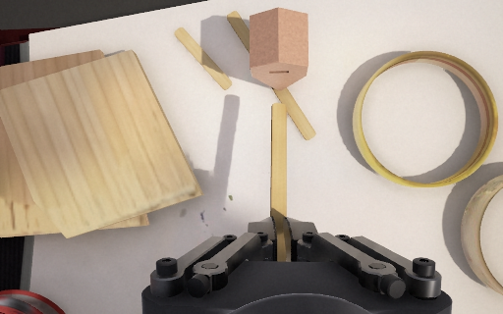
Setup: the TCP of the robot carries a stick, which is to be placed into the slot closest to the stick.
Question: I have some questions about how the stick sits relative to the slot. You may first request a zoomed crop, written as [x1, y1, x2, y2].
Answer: [230, 40, 340, 150]
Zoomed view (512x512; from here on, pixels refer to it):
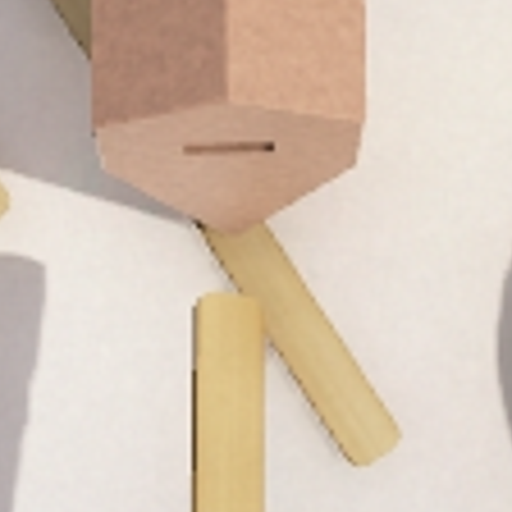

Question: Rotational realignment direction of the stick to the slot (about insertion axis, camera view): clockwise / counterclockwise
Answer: counterclockwise

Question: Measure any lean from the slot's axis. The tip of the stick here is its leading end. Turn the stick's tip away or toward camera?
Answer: toward

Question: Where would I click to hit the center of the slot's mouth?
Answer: [229, 148]

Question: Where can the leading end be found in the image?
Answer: [228, 295]

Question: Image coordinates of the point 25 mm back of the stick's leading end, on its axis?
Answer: [227, 475]

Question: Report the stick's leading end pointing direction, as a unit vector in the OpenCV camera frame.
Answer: [0.02, -0.97, 0.26]

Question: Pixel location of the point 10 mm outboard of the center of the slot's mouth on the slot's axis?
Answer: [229, 221]

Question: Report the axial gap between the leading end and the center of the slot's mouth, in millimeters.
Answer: 20.0 mm

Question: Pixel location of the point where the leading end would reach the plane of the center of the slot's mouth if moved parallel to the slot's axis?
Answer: [227, 148]

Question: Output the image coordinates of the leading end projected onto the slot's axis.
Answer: [230, 295]
